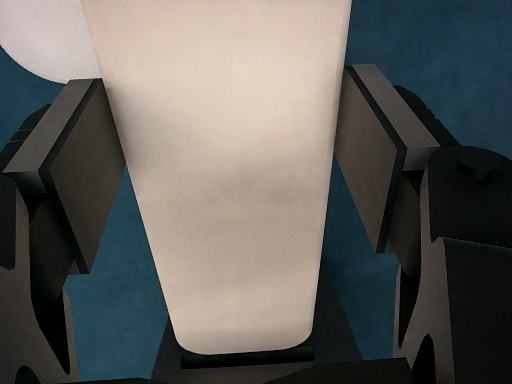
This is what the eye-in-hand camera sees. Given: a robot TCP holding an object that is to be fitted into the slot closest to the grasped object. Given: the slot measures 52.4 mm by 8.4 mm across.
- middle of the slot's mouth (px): [247, 358]
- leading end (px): [245, 346]
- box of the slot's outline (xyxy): [178, 346, 316, 370]
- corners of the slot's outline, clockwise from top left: [181, 355], [313, 346], [316, 361], [178, 370]
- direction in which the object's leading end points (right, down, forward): [0.02, 0.75, 0.66]
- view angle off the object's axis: 28.8°
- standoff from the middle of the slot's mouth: 3.2 mm
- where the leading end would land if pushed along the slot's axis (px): [246, 352]
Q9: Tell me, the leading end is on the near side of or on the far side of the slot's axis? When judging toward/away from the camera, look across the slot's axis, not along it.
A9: far side
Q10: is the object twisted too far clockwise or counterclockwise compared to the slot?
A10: counterclockwise
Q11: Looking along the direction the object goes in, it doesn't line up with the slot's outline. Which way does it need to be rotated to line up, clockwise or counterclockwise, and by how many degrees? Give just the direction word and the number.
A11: clockwise 1.6
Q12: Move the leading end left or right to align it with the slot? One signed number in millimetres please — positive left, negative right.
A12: -0.5
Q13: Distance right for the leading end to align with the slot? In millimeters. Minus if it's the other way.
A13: +0.5
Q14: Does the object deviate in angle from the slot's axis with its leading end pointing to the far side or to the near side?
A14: far side
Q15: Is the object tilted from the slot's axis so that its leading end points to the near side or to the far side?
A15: far side
